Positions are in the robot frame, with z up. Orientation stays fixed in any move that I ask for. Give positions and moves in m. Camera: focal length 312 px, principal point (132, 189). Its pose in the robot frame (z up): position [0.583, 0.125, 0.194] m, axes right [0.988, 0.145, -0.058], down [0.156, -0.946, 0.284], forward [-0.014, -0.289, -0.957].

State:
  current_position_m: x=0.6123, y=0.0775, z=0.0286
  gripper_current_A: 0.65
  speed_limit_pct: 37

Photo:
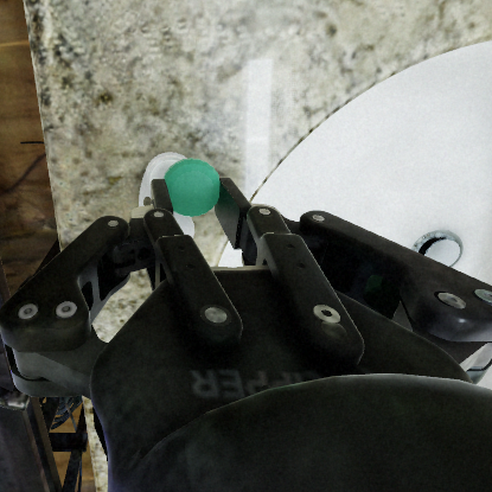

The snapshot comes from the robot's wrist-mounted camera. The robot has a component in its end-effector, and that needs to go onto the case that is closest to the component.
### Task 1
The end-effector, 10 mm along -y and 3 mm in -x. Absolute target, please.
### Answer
x=0.6093, y=0.0675, z=0.0286
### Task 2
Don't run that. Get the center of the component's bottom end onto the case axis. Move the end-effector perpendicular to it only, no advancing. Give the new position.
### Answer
x=0.6019, y=0.0770, z=0.0286
